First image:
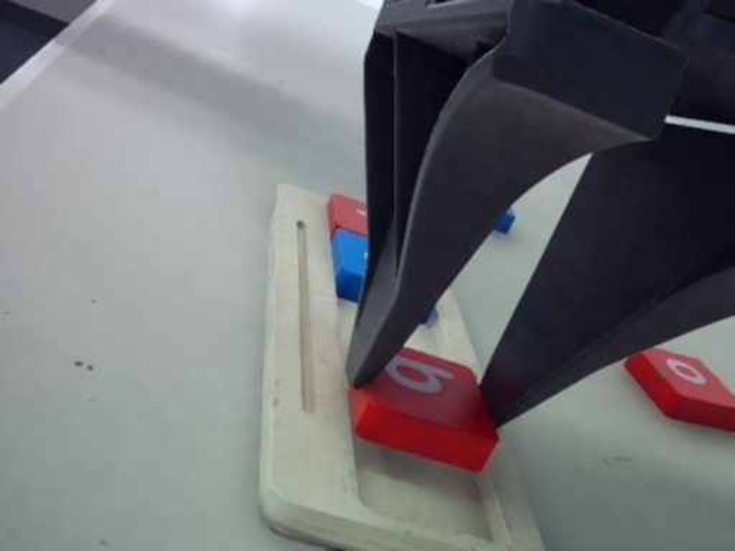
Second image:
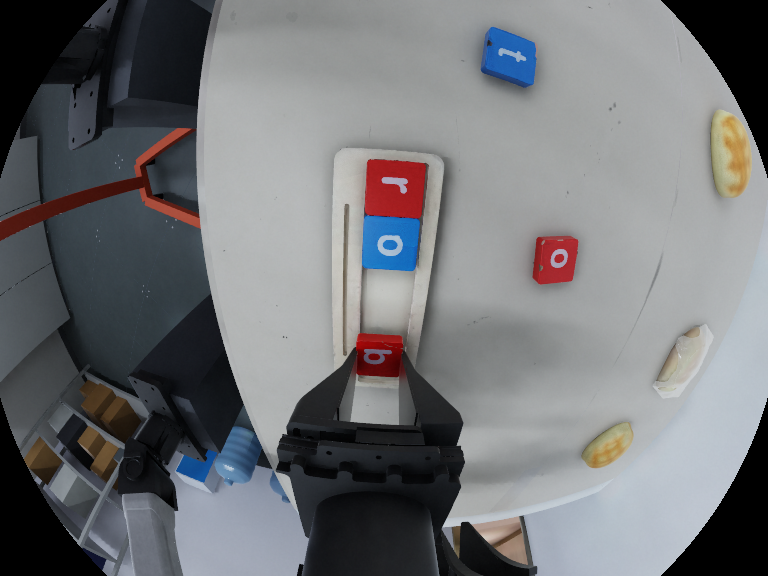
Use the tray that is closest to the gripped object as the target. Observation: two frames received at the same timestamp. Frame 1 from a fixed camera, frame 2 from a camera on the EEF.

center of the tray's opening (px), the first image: [406, 385]
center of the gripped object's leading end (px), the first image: [410, 415]
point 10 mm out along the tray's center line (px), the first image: [422, 353]
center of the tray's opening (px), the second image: [383, 331]
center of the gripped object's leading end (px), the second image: [379, 352]
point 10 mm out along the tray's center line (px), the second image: [383, 339]
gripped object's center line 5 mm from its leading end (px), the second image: [378, 356]
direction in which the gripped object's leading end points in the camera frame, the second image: [0.01, -0.43, 0.91]
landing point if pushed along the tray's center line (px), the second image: [379, 350]
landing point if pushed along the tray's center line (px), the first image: [407, 422]
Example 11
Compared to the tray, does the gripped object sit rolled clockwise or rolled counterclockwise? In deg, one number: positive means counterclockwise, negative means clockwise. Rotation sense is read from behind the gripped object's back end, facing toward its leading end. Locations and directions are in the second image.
1
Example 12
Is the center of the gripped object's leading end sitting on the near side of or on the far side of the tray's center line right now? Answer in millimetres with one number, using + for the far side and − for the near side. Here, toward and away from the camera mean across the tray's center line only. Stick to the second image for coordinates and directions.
16.9
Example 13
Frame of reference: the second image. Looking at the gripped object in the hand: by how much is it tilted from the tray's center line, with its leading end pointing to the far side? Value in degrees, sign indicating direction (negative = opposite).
1
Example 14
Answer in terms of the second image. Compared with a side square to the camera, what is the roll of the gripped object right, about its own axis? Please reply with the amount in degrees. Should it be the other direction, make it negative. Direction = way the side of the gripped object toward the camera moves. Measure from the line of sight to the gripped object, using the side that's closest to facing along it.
1
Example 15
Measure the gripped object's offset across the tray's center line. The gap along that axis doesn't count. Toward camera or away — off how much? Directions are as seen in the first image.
16.6 mm toward the camera.
